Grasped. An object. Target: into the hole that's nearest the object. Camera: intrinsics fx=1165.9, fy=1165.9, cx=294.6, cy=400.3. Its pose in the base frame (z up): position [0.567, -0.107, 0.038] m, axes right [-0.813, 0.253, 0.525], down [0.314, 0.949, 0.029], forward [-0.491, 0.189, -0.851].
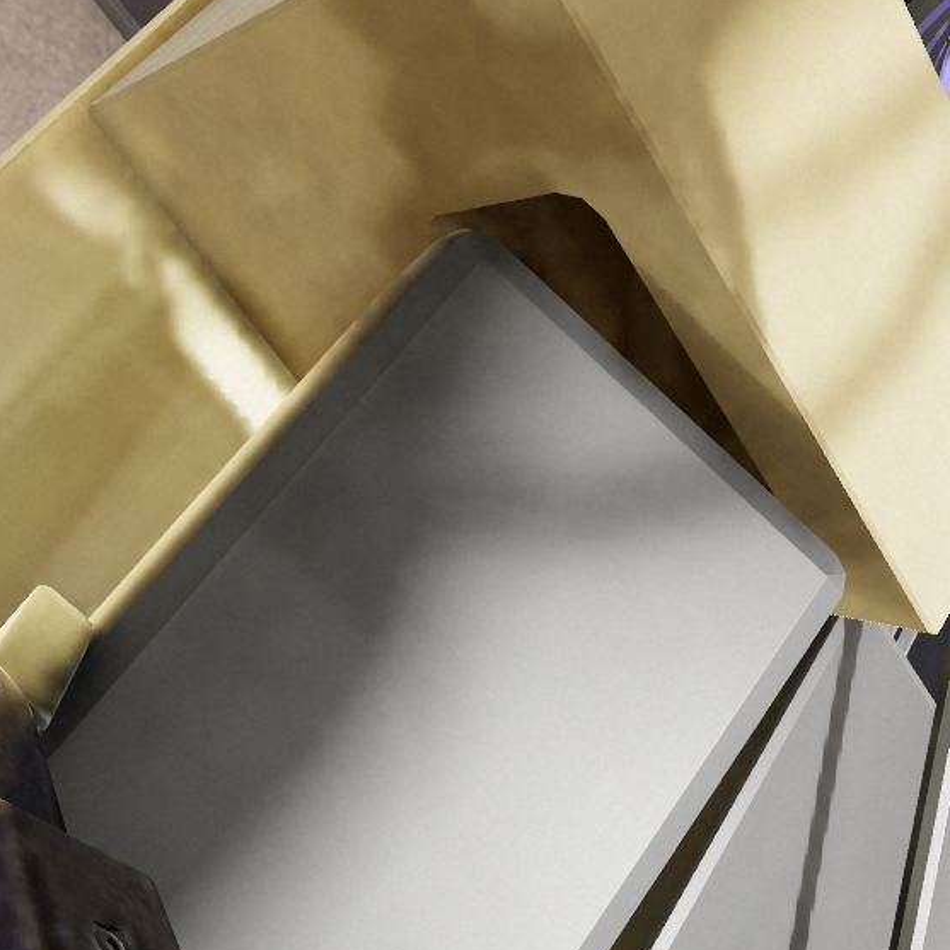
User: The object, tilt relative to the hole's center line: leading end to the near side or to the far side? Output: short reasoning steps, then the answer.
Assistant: If it were straight, the object would be seen about 59° from end-on
It's seen about 64° from end-on
Its rear end leans 64 - 59 = 5° to the far side, so its leading end points to the near side
Answer: near side
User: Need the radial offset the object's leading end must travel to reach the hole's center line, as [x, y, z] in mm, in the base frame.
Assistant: [-2.3, 5.0, -11.4]
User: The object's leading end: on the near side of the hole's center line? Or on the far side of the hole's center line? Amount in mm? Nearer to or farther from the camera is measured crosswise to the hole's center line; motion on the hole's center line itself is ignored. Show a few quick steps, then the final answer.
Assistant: Leading end at (611, 411), hole at (609, 385)
Gap along the axis ≈ 10.7 mm
Pushed straight in, it lands at (653, 356)
Its miss has a component of 49.5 px to the near side
Scale that way ≈ 3.98 px/mm
Offset = 49.5 / 3.98 = 12.4 mm
Answer: 12.4 mm to the near side
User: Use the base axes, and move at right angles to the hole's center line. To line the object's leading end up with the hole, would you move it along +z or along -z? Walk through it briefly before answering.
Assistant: Move right ≈ -2.4 mm, along [-0.34, 0.73, 0.60]
Move to the far side ≈ 12.4 mm, along [-0.25, 0.54, -0.80]
z: -2.4 × 0.6 + 12.4 × -0.8 = -11.4 mm
Answer: -z
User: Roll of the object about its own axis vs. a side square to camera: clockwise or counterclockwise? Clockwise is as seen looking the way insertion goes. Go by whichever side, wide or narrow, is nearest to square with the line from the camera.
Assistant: clockwise
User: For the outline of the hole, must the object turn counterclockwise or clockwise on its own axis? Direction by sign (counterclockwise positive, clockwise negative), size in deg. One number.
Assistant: -21
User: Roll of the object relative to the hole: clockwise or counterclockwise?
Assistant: counterclockwise
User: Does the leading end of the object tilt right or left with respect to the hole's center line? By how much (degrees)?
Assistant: 0°
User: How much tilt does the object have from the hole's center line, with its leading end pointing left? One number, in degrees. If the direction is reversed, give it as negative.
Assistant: 0
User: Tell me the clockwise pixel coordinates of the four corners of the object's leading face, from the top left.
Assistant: (400, 284), (481, 209), (863, 564), (715, 575)
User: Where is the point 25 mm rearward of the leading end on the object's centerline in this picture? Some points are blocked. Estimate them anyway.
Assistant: (498, 555)
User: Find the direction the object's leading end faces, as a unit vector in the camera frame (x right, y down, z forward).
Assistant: [0.64, -0.72, 0.29]
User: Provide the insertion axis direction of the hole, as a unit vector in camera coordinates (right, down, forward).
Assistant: [0.63, -0.68, 0.37]
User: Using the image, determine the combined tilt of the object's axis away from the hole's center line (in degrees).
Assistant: 5
